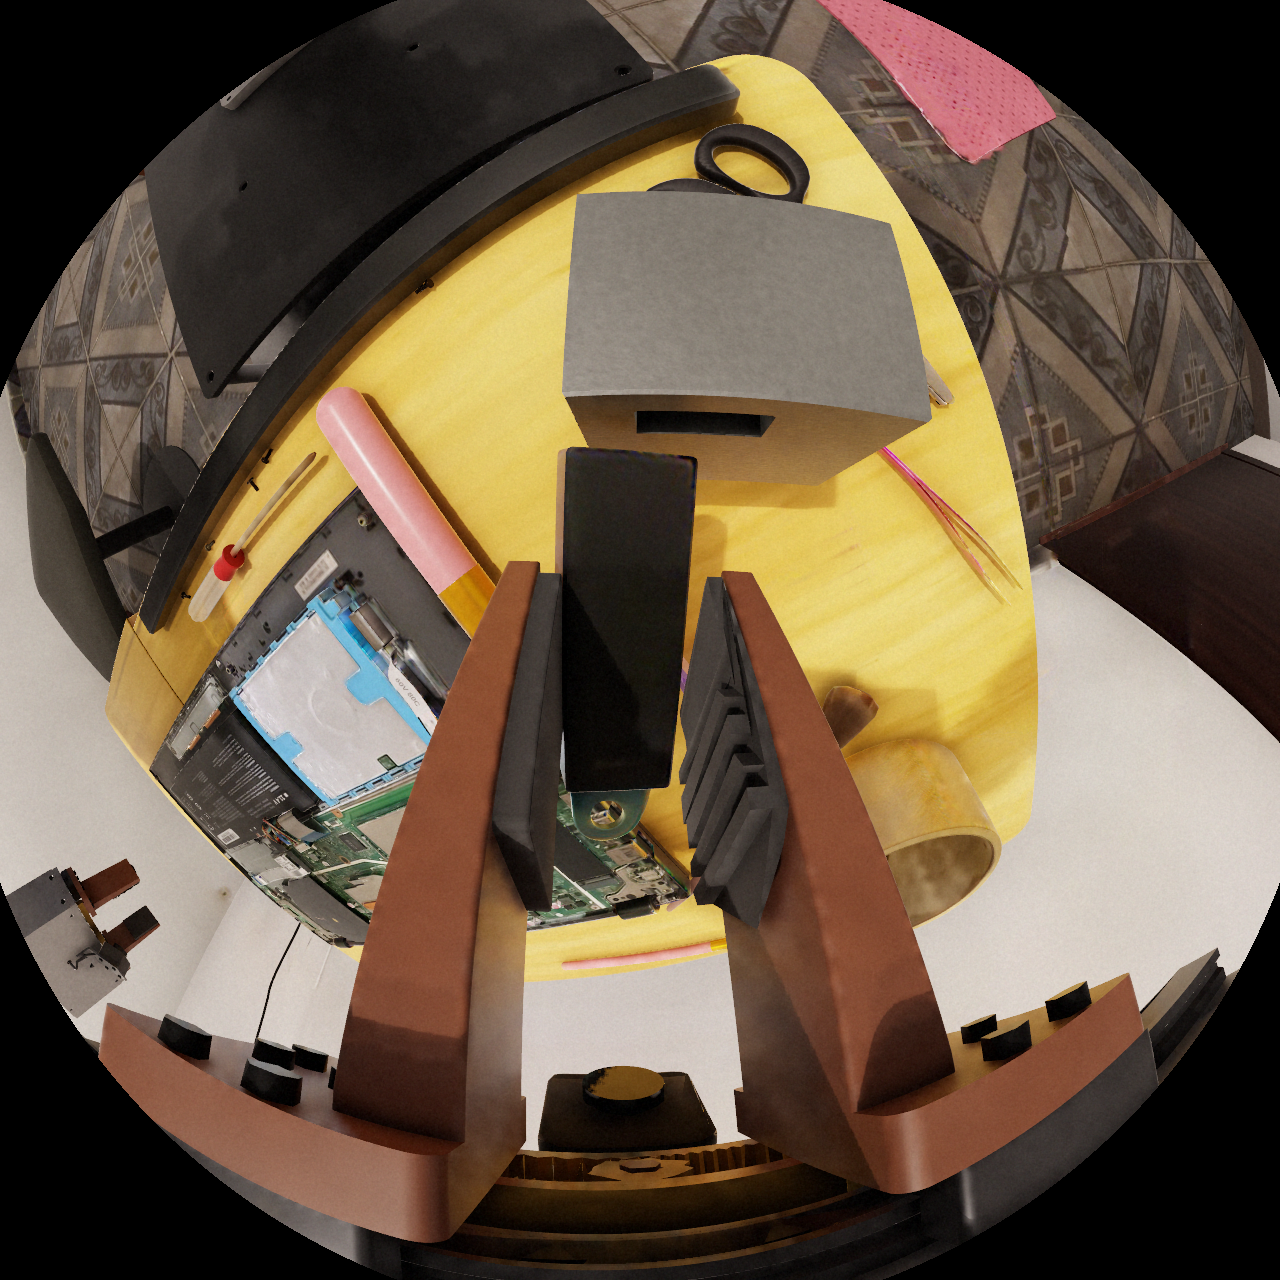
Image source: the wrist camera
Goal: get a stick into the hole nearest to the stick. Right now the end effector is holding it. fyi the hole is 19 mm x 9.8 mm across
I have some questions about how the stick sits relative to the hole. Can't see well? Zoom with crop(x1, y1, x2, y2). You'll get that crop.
crop(170, 210, 950, 990)
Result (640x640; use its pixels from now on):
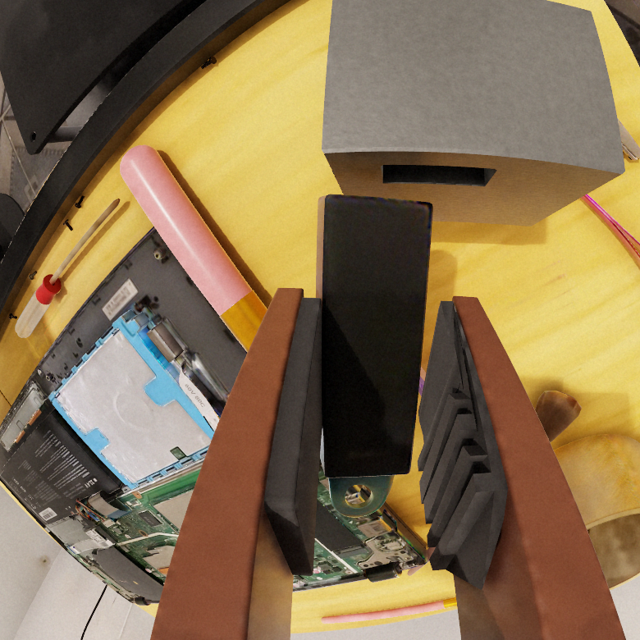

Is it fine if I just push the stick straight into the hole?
No. Tilt the stick's back end 4 degrees to the right and 14 degrees toward the viewer, pivoting on its leading end. Turn it 19 degrees anticlockwise, as seen from its back end. Shift the stick 10.6 mm to the right and 0.8 mm away from the viewer. Then push it straight in.

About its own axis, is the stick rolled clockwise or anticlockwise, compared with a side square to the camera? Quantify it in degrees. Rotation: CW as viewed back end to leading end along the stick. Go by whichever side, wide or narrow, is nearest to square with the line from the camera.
Clockwise, 15 degrees

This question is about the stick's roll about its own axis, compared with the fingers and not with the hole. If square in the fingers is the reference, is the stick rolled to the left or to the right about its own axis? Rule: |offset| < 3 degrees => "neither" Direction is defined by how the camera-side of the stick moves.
Right
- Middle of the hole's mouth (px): (437, 175)
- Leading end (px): (374, 197)
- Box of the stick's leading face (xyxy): [318, 193, 434, 201]
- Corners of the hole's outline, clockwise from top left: (380, 164), (497, 169), (484, 186), (382, 183)
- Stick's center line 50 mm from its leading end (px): (361, 450)
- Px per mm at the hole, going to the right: 5.8
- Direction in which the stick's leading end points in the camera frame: [0.07, -0.93, -0.35]
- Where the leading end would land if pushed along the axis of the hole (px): (375, 173)
